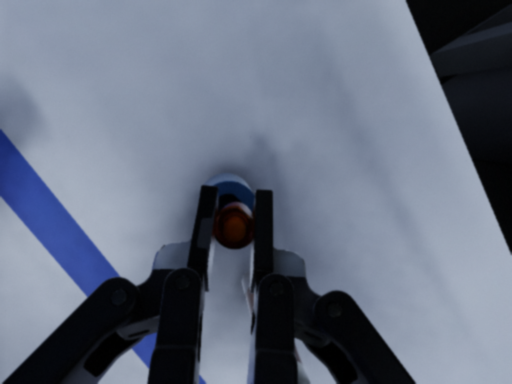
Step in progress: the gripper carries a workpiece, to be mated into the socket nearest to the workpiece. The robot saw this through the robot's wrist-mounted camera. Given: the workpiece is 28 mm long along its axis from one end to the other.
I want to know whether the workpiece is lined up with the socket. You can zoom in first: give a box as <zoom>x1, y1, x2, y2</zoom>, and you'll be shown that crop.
<zoom>170, 160, 270, 260</zoom>
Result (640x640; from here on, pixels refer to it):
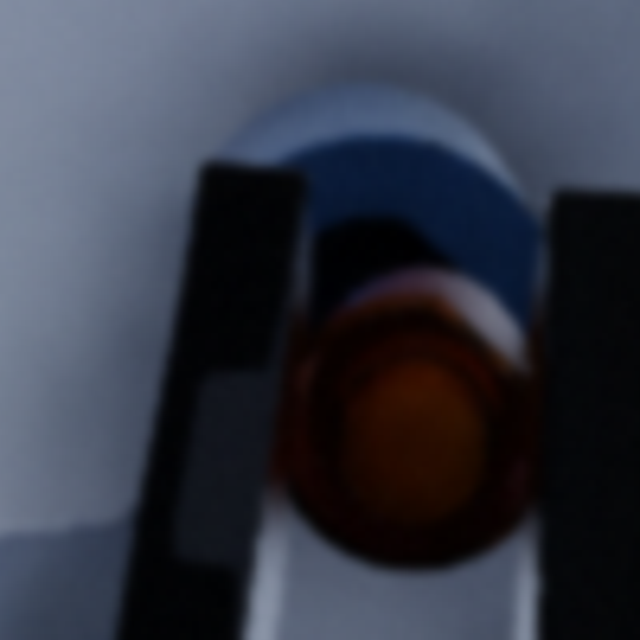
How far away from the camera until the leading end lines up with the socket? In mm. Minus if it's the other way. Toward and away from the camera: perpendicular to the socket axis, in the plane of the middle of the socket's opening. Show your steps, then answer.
Leading end at (422, 363), socket at (375, 324)
Gap along the axis ≈ 21.6 mm
Pushed straight in, it lands at (399, 292)
Its miss has a component of 23.8 px toward the camera
Scale that way ≈ 11.33 px/mm
Offset = 23.8 / 11.33 = 2.1 mm
=> 2.1
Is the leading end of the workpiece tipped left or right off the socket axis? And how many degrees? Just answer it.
right, 5°
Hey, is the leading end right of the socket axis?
yes
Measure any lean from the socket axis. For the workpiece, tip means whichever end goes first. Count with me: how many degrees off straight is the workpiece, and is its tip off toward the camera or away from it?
6 degrees, away from the camera.
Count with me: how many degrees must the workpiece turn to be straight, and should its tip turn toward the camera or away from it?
6 degrees, toward the camera.
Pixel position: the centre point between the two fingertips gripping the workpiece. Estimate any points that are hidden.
(422, 273)
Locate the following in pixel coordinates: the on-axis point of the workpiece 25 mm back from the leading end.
(414, 441)
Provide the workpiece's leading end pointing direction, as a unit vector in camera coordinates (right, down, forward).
[-0.04, -0.13, 0.99]
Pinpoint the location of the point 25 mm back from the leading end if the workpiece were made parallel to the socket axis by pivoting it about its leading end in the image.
(457, 472)
